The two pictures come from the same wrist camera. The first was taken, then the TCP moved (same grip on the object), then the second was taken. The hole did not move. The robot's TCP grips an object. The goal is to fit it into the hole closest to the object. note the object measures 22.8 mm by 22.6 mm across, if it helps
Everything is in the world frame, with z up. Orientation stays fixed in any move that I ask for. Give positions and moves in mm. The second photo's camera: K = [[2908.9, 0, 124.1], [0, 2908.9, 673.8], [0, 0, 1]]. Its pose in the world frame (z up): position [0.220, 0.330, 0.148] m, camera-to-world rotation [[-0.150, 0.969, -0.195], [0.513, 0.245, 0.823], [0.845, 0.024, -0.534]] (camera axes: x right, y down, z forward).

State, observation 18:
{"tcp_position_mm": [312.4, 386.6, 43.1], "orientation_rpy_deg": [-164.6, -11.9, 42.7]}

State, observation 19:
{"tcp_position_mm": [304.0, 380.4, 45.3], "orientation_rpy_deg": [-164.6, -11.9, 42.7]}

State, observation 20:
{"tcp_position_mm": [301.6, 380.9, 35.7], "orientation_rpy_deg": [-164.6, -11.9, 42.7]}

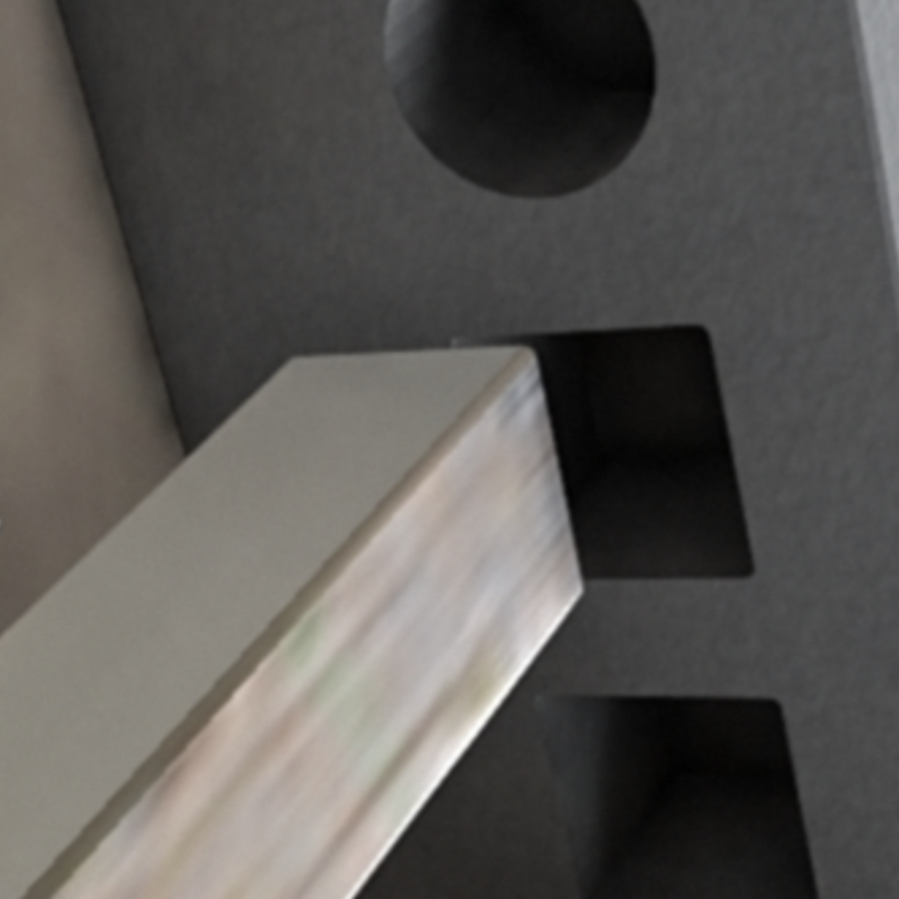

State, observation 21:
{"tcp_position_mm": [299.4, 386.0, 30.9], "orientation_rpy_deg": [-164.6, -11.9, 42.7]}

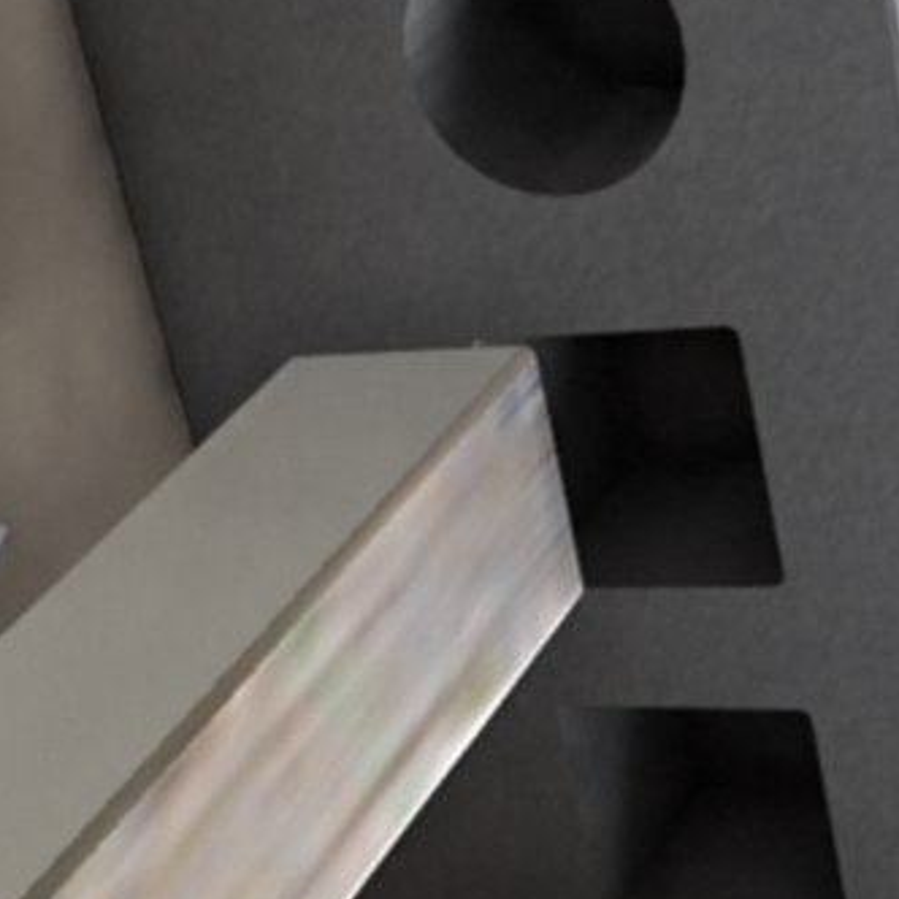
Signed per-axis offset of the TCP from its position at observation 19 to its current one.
[-4.6, 5.6, -14.4]
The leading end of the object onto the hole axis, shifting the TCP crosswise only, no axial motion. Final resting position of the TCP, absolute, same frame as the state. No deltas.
[306.7, 393.1, 37.8]
